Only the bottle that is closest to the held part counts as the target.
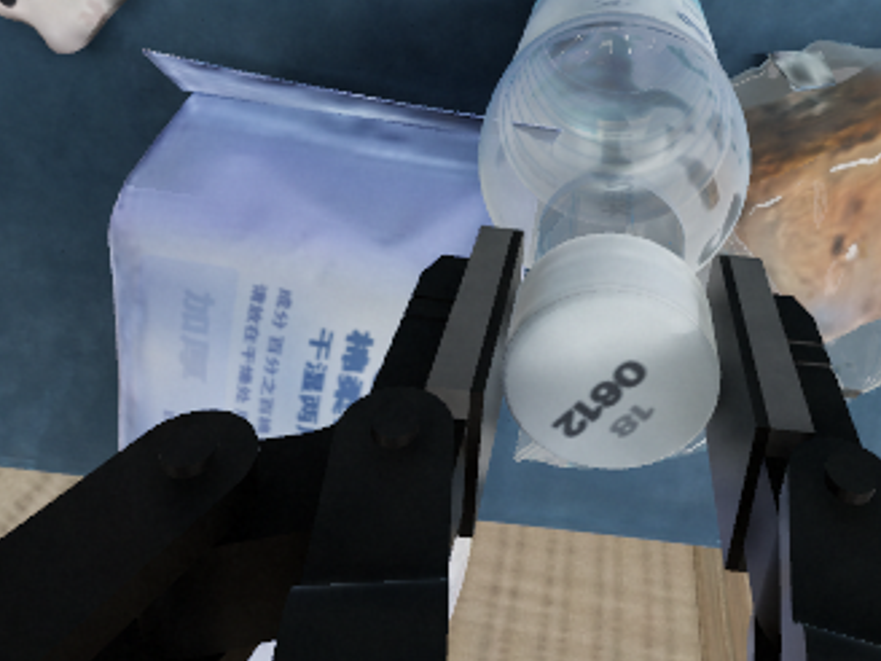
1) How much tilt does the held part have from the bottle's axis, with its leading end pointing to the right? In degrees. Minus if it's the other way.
0
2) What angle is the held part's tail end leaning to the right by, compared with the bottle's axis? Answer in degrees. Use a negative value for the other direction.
0
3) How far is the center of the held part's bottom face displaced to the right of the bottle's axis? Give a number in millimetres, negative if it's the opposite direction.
0.4
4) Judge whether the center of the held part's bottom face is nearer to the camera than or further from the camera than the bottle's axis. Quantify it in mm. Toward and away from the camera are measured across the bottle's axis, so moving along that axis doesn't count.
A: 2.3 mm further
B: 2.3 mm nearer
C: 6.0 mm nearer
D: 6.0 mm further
A
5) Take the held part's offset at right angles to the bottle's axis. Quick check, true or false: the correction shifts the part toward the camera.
True
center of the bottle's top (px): (609, 290)
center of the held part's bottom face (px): (611, 314)
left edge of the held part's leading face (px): (514, 310)
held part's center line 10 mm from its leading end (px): (610, 358)
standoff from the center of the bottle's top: 2.7 mm
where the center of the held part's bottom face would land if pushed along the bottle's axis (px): (611, 303)
